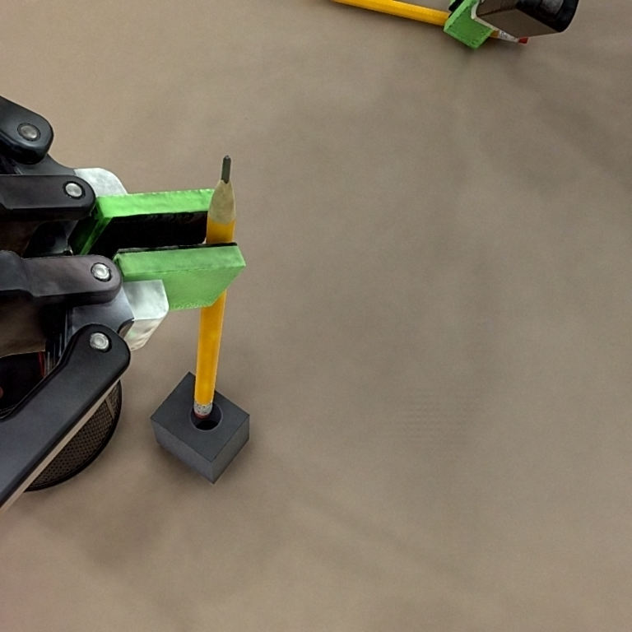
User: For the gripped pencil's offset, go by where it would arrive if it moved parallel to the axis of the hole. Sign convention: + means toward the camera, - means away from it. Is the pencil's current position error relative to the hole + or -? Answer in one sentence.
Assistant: The error is -.
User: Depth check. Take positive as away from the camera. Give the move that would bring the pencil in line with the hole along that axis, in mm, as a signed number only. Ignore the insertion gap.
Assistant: -2
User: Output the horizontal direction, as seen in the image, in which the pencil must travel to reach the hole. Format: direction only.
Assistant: right
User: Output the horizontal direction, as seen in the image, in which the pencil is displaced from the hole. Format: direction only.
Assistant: left
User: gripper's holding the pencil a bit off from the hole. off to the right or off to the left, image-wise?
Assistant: to the left
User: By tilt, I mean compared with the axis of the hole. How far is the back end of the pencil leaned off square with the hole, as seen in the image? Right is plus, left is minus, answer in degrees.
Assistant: 4°
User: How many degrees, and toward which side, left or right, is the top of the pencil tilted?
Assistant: 4 degrees, right
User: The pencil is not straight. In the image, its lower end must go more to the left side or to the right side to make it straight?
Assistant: right
